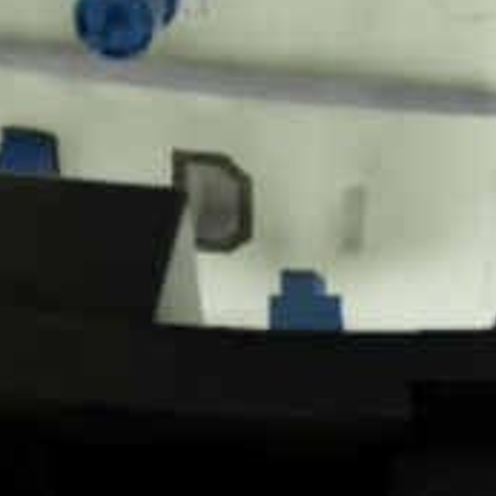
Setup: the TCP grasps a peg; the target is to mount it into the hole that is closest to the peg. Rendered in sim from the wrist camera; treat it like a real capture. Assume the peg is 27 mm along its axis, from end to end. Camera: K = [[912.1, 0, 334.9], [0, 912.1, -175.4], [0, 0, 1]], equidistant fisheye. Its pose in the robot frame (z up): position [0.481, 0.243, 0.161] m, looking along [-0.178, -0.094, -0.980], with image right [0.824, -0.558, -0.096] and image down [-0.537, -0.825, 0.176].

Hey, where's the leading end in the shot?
(302, 304)

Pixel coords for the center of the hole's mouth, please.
(212, 205)

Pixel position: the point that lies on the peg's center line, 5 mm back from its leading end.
(302, 321)

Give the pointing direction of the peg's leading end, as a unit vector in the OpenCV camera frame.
[-0.04, -0.15, 0.99]

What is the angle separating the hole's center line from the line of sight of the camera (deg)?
37°

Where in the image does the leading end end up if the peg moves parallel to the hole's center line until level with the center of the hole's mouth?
(310, 263)

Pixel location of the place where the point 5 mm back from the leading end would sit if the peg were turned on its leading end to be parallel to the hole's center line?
(298, 321)

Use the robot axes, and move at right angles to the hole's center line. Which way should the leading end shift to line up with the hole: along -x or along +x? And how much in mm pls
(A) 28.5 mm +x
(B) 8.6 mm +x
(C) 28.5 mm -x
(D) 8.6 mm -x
D

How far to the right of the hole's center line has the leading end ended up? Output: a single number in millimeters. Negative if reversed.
21.5

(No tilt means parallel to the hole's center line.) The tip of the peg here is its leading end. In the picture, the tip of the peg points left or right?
left

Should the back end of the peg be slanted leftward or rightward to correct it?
It should be slanted leftward.

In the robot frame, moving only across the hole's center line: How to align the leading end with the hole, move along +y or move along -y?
+y

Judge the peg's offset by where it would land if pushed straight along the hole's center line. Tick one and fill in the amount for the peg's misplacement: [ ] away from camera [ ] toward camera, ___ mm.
Away from camera, 7.3 mm

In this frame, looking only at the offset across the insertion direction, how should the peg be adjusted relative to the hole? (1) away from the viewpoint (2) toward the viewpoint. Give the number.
2

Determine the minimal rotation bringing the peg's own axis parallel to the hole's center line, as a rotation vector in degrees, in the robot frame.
[-3, -7, 0]

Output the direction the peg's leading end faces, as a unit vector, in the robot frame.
[-0.13, 0.06, -0.99]

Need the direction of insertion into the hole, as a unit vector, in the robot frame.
[0.00, 0.00, -1.00]

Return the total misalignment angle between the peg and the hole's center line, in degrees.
8°
